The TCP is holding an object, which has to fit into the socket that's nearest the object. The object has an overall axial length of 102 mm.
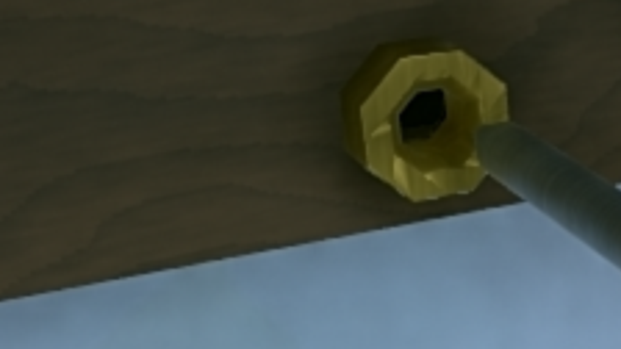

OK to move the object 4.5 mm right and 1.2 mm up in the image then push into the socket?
No. That move goes the wrong way. Move the object 4.5 mm left and 1.2 mm up in the image. Then push it straight in.

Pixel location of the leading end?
(481, 133)

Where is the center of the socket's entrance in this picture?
(437, 125)

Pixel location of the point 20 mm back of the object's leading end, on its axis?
(550, 180)

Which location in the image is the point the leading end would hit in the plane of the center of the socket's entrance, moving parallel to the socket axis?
(478, 131)

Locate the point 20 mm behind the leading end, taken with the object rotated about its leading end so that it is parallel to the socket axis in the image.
(549, 178)

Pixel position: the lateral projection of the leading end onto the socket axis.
(440, 128)
